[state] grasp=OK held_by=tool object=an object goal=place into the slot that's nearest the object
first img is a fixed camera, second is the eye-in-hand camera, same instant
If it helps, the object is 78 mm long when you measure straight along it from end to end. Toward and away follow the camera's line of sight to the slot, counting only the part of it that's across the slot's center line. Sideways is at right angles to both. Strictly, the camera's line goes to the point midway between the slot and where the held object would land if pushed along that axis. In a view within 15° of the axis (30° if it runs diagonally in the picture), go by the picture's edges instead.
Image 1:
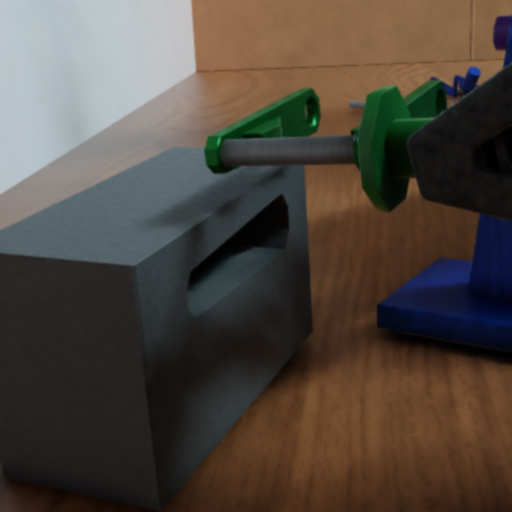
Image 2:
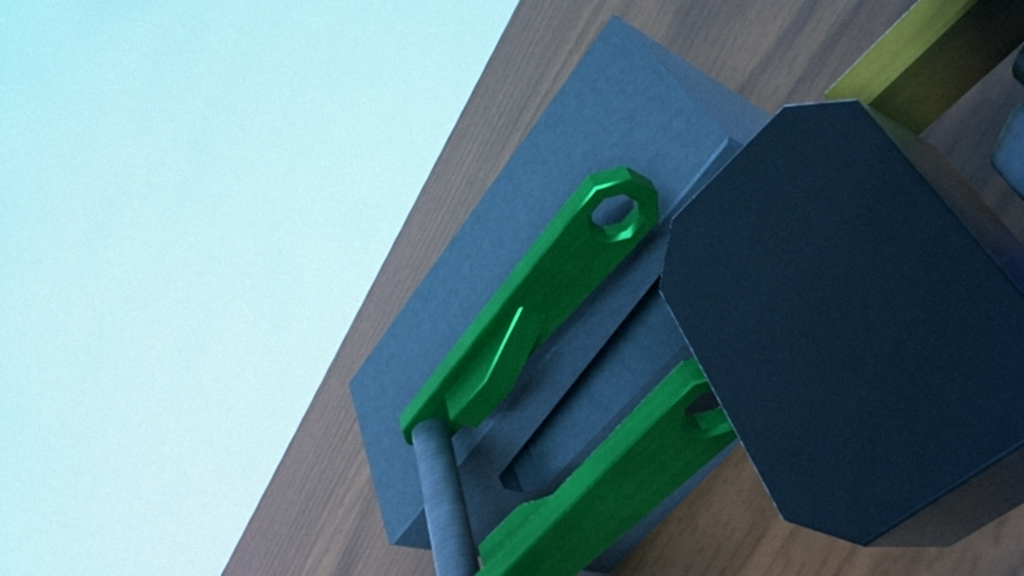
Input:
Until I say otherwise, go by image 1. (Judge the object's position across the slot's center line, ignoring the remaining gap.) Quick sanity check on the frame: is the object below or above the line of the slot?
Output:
Above
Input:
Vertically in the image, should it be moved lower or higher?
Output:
Lower
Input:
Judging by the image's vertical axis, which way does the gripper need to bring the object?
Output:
Down
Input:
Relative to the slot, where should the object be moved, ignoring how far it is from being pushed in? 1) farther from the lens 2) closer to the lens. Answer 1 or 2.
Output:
1
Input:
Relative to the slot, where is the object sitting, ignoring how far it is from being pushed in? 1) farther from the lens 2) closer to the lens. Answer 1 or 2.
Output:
2
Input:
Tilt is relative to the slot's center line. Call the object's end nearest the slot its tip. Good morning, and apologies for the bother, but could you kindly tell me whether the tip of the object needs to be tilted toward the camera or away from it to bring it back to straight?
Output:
Toward
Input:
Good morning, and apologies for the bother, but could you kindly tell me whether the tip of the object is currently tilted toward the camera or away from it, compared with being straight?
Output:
Away
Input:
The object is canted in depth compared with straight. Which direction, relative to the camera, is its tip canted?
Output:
Away from the camera
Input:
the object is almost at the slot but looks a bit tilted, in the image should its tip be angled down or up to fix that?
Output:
its tip should be angled up.
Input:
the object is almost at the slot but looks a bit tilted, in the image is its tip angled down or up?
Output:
its tip is angled down.
